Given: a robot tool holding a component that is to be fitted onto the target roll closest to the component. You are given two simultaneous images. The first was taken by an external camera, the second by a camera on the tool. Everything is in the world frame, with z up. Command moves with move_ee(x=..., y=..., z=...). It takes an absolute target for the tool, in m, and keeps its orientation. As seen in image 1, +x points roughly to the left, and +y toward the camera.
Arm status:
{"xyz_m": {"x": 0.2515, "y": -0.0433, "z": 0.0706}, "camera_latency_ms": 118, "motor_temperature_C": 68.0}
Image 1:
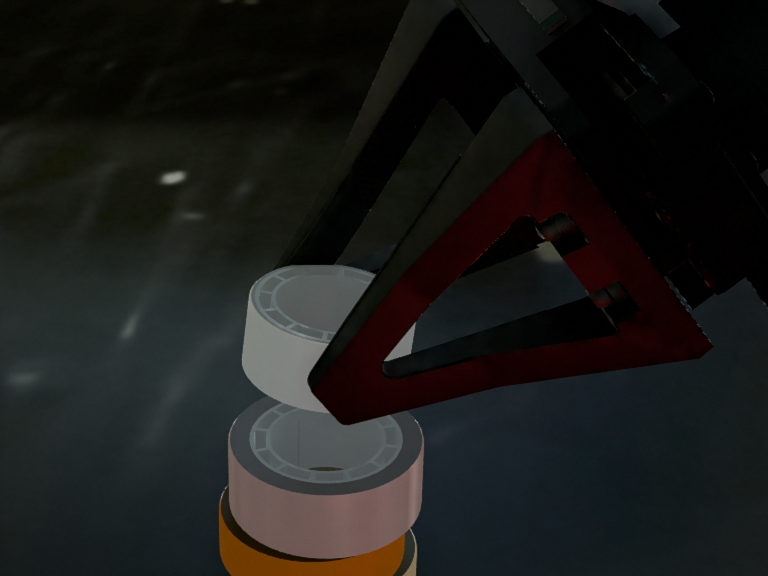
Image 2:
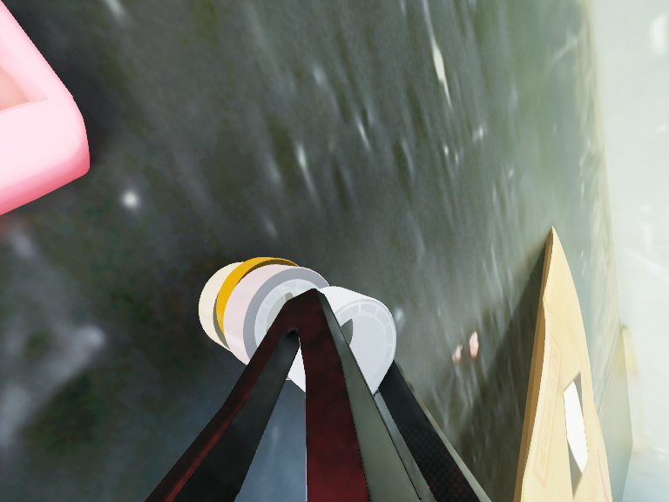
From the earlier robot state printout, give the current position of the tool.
{"x": 0.2515, "y": -0.0433, "z": 0.0706}

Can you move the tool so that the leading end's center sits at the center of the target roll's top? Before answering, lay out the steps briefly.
Now at {"x": 0.2515, "y": -0.0433, "z": 0.0706}
Move by {"x": -0.0007, "y": 0.0031, "z": -0.0163}
x: 0.2515 - 0.0007 = 0.2508
y: -0.0433 + 0.0031 = -0.0402
z: 0.0706 - 0.0163 = 0.0543
So: move_ee(x=0.2508, y=-0.0402, z=0.0543)
